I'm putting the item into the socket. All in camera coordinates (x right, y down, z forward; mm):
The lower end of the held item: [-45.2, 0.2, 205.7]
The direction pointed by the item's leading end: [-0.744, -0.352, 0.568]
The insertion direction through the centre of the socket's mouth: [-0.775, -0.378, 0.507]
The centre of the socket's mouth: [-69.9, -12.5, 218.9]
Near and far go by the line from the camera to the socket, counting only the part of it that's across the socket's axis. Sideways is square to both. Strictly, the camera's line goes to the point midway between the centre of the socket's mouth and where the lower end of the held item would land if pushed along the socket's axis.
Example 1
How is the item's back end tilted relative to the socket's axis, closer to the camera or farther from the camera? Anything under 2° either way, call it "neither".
closer
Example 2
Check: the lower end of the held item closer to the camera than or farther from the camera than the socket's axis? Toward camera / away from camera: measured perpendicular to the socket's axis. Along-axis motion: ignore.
farther
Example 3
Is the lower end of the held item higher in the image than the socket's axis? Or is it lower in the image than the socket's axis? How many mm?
0.2 mm lower
